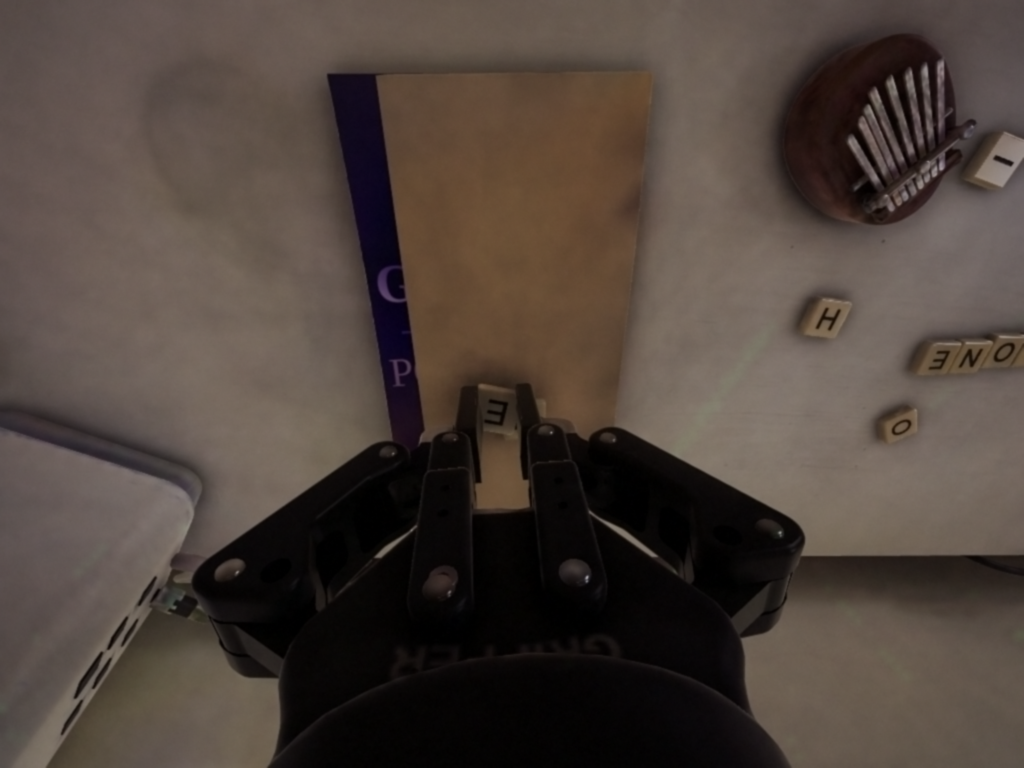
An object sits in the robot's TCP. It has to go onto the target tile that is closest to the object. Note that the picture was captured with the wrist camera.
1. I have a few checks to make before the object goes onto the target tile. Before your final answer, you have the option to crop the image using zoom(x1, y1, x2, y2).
zoom(420, 330, 610, 520)
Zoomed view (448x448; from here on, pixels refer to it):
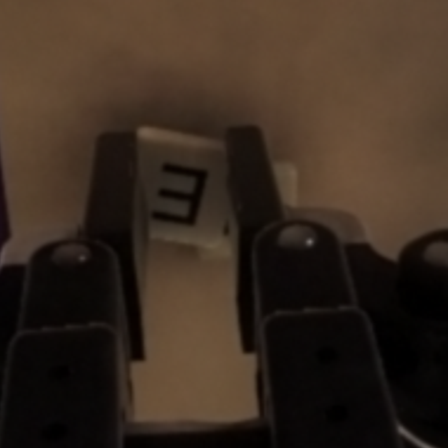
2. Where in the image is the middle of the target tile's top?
(247, 216)
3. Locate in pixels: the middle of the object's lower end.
(178, 182)
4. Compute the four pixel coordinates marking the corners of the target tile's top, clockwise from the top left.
(195, 176), (298, 169), (297, 254), (198, 262)
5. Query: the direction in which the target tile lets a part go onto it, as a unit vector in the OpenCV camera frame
[-0.10, -0.46, 0.88]
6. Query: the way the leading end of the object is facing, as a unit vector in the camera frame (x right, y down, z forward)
[-0.06, -0.38, 0.92]
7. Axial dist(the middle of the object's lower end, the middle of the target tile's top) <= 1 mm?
no
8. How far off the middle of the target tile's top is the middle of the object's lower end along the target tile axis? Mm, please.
5.0 mm
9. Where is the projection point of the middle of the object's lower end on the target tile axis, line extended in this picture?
(251, 231)
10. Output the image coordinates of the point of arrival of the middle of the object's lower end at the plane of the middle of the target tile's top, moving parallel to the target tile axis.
(176, 168)
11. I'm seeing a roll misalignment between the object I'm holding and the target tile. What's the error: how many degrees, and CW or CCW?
15° CW
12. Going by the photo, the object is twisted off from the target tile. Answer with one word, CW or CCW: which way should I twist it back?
CCW
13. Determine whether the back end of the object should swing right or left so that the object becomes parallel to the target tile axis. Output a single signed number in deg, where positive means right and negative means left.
1
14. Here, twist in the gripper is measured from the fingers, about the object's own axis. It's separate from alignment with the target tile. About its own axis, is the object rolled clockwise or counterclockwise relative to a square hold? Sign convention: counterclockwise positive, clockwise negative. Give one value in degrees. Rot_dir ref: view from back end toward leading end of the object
-16
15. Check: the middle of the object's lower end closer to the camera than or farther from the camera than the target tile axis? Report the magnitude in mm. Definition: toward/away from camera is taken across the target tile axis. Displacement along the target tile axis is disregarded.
closer, 13.4 mm
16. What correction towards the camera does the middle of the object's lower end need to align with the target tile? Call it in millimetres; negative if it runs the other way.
-13.4
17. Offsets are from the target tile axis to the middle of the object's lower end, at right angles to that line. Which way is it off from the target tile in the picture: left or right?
Left
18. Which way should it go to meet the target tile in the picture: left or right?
Right
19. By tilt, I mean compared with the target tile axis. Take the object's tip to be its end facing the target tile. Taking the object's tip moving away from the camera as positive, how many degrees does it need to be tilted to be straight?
-6°
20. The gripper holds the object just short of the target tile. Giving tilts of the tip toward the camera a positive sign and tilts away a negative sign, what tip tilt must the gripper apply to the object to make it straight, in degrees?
+6°
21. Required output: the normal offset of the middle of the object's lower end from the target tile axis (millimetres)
17.6 mm
